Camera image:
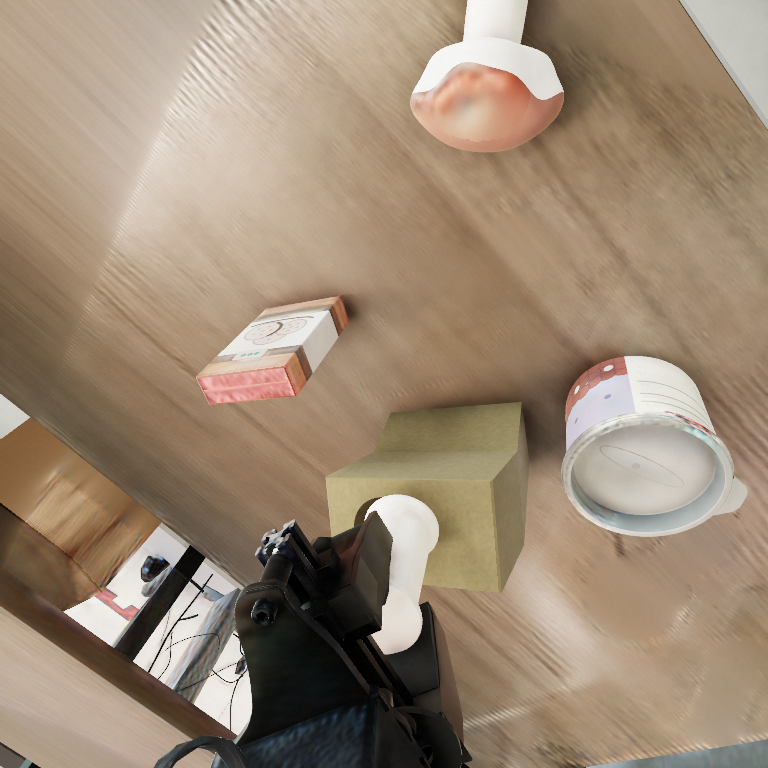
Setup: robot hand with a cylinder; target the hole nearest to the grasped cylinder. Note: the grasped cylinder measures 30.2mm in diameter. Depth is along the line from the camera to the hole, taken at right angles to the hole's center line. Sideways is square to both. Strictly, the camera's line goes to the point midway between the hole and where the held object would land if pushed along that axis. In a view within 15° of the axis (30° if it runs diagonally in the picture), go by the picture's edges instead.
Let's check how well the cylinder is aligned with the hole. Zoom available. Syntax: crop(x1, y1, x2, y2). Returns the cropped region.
crop(320, 400, 540, 620)
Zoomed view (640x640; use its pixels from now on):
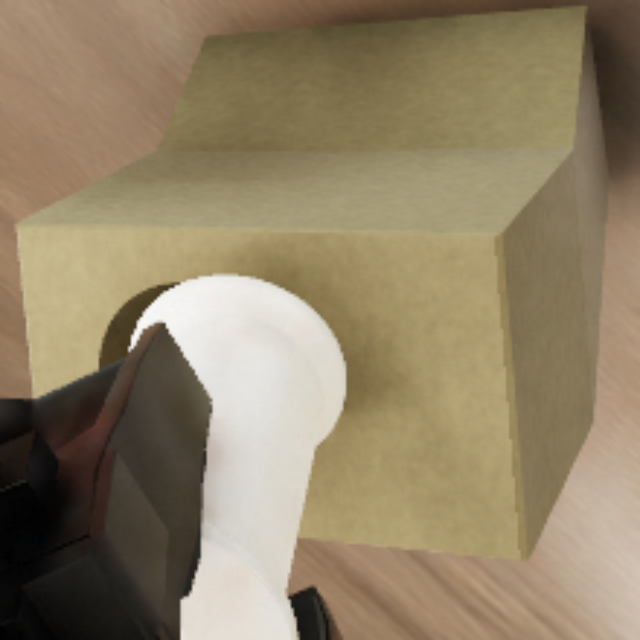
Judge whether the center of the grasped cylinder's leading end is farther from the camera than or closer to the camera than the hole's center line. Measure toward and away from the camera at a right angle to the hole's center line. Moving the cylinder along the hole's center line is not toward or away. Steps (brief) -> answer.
Leading end at (237, 368), hole at (191, 384)
Gap along the axis ≈ 11.6 mm
Pushed straight in, it lands at (267, 341)
Its miss has a component of 86.5 px closer to the camera
Scale that way ≈ 5.93 px/mm
Offset = 86.5 / 5.93 = 14.6 mm
Answer: Closer
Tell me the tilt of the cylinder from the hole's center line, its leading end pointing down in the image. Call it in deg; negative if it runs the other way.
-18
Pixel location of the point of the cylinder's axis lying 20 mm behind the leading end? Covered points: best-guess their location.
(210, 461)
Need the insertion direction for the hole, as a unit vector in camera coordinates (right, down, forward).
[0.41, -0.11, 0.91]
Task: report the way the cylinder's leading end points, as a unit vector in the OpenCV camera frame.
[0.20, -0.36, 0.91]
